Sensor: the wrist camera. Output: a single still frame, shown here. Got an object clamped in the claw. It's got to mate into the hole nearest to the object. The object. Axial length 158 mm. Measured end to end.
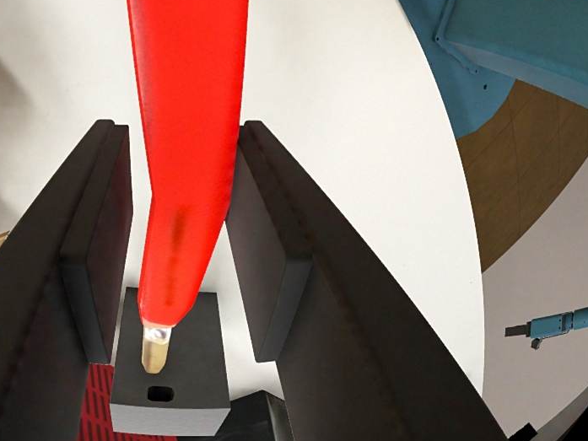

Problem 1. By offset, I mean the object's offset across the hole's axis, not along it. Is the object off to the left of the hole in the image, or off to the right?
It's off to the left.
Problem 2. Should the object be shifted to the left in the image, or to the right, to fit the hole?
It should be shifted to the right.
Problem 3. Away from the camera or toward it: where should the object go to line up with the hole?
Toward it
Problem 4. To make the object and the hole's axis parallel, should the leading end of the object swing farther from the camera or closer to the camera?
Closer
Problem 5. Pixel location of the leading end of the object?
(152, 369)
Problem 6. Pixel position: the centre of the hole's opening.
(160, 393)
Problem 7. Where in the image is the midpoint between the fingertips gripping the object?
(178, 171)
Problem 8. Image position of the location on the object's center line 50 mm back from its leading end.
(157, 304)
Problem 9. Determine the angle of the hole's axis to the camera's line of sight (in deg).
25 deg
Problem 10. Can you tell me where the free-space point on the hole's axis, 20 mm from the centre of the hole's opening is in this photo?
(163, 374)
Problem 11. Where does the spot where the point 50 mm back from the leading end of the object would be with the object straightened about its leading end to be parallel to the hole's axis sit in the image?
(160, 294)
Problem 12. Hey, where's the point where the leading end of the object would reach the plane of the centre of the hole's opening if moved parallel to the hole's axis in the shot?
(150, 385)
